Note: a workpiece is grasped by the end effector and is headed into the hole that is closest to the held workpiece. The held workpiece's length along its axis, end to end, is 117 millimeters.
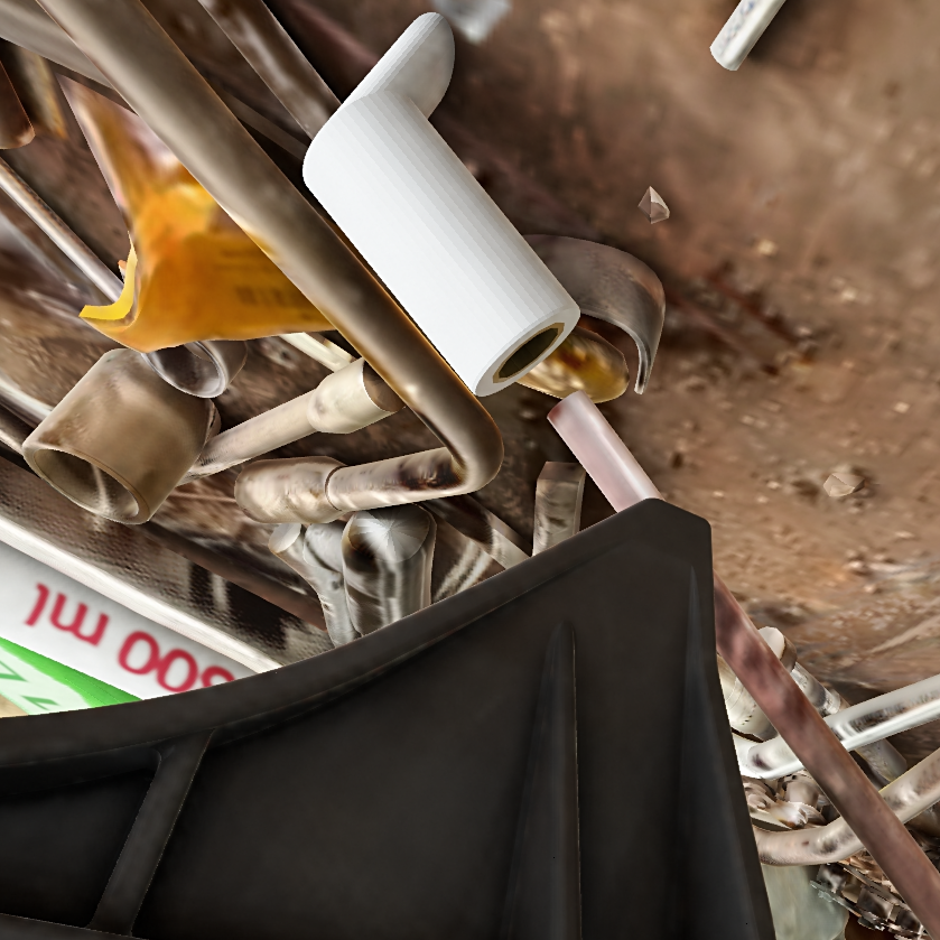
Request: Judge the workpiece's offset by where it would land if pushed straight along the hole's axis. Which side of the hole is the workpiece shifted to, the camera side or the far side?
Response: The far side, 3.0 mm.

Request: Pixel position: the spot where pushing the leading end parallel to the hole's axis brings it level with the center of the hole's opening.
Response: (528,358)

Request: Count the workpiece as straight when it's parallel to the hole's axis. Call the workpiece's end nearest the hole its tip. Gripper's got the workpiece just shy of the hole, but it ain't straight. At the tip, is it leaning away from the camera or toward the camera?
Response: Away

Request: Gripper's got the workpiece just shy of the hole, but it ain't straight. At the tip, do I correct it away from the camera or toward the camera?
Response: Toward

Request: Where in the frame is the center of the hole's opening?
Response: (528,353)

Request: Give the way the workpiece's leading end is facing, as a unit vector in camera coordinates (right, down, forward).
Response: [-0.59, -0.80, 0.08]

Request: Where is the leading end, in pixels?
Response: (565,404)
